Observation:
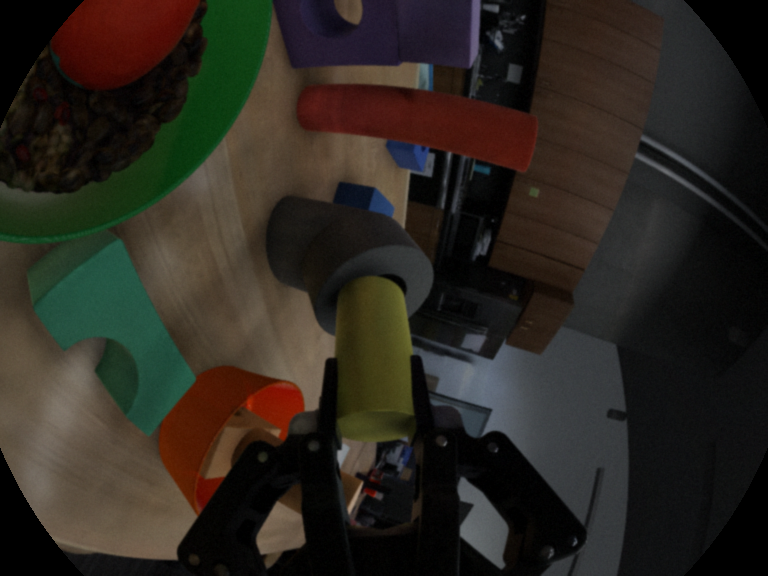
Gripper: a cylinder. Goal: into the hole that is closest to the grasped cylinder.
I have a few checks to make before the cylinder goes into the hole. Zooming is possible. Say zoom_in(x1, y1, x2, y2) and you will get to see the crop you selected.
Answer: zoom_in(250, 220, 530, 500)
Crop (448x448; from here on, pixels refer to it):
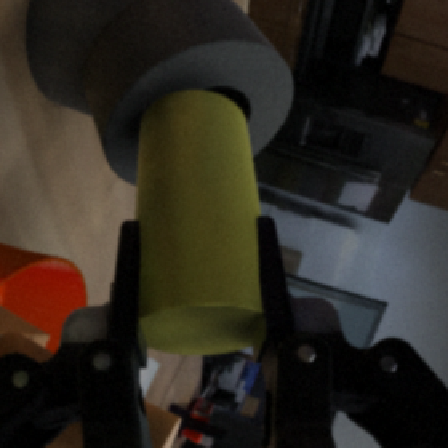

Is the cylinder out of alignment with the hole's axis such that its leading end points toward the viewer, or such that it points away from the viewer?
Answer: away

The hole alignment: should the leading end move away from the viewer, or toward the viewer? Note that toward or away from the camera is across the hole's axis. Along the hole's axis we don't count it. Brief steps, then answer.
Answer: Leading end at (193, 130), hole at (204, 126)
Gap along the axis ≈ 7.7 mm
Pushed straight in, it lands at (186, 115)
Its miss has a component of 18.0 px toward the viewer
Scale that way ≈ 1.68 px/mm
Offset = 18.0 / 1.68 = 10.7 mm
Final answer: away

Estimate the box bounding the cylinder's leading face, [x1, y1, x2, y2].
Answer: [140, 89, 246, 164]

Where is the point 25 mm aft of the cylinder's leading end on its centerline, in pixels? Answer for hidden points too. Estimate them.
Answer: (195, 185)

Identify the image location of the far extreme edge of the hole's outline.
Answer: (217, 152)

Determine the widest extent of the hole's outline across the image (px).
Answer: 102

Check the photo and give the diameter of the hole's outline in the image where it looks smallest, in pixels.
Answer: 64

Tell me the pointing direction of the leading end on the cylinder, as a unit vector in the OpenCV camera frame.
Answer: [-0.06, -0.68, 0.73]

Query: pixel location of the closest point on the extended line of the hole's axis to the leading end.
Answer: (212, 140)
